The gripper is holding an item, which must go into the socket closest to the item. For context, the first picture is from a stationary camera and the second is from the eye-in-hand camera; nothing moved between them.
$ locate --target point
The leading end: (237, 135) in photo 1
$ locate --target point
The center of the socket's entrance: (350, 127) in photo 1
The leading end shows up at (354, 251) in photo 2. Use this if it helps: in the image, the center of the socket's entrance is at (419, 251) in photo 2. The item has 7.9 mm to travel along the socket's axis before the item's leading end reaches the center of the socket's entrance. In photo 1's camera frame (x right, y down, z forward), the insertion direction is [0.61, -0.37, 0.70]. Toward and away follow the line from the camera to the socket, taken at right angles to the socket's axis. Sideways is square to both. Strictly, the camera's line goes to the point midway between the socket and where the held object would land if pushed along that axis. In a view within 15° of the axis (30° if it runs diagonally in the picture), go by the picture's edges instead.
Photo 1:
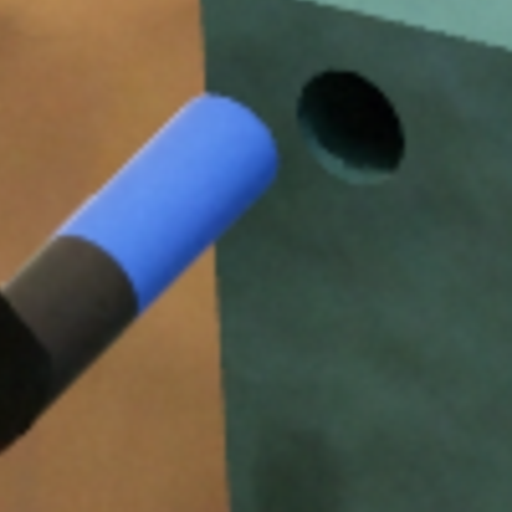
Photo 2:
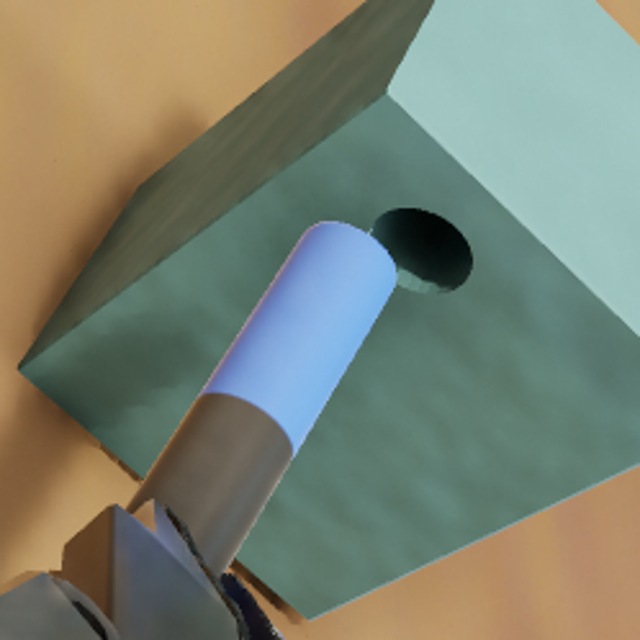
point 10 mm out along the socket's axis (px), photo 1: (289, 172)
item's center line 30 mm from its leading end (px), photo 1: (52, 320)
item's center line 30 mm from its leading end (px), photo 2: (214, 477)
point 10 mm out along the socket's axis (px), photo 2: (389, 314)
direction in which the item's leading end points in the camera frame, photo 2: [0.45, -0.69, 0.57]
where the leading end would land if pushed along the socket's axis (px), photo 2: (380, 202)
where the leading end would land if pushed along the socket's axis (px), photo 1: (286, 100)

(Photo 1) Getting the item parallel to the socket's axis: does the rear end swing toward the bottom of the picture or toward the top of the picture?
up

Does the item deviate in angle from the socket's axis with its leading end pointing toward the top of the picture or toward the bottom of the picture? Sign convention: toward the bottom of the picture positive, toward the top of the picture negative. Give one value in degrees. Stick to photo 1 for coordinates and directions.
-6.6

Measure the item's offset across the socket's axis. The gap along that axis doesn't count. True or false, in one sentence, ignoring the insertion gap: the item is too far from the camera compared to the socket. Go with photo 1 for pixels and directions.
True, it is too far from the camera.

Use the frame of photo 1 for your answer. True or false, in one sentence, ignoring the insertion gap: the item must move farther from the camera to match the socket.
False, it must not move farther from the camera.

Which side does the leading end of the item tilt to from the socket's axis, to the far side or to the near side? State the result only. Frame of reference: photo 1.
near side

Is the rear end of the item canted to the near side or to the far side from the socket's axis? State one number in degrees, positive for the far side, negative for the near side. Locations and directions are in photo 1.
6.3

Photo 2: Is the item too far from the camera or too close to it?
Too close to the camera, by 3.7 mm.

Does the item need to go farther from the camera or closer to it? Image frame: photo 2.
Farther from the camera, by 3.7 mm.
